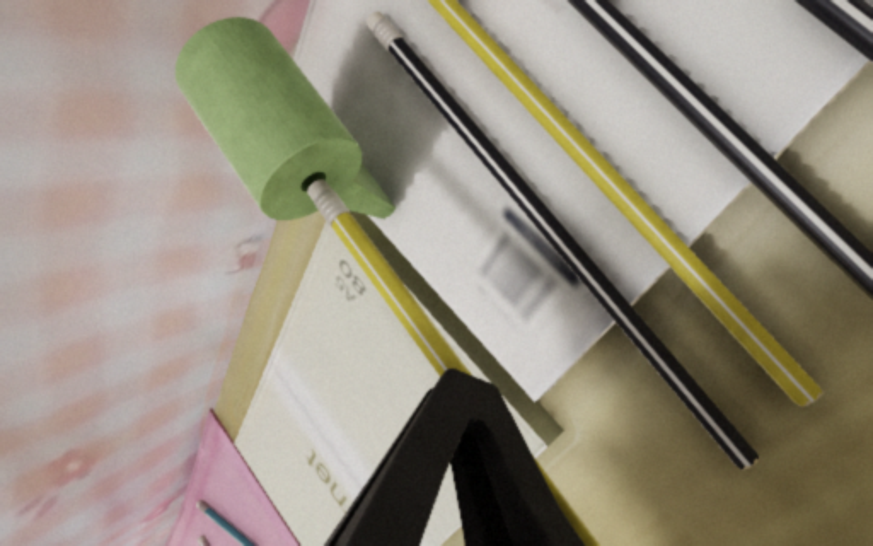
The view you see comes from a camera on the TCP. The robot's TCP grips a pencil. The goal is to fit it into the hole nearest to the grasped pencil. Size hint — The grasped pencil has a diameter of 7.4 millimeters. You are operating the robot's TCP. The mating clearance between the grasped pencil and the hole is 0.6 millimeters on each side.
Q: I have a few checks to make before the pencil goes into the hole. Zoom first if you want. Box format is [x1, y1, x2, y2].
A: [230, 100, 410, 280]
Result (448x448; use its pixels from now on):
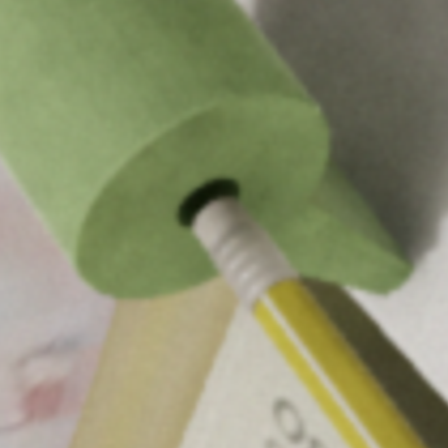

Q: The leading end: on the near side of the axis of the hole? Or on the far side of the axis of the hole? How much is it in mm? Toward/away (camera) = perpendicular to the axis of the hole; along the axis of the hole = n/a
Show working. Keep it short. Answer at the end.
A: Leading end at [215, 214], hole at [208, 203]
Gap along the axis ≈ 0.3 mm
Pushed straight in, it lands at [214, 212]
Its miss has a component of 10.9 px to the far side
Scale that way ≈ 4.25 px/mm
Offset = 10.9 / 4.25 = 2.6 mm
Answer: Far side, 2.6 mm

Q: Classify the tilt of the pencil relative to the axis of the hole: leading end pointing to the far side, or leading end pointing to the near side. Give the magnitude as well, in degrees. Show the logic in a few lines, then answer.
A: If it were straight, the pencil would be seen about 60° from end-on
It's seen about 54° from end-on
Its tail end leans 60 - 54 = 6° to the near side, so its leading end points to the far side
Answer: Far side, 6°
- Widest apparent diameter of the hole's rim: 71 px
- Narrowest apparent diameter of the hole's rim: 37 px
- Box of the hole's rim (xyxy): [177, 177, 239, 227]
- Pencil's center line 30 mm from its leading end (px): [345, 389]
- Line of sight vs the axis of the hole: 60°
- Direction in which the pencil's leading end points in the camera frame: [-0.58, -0.73, 0.36]
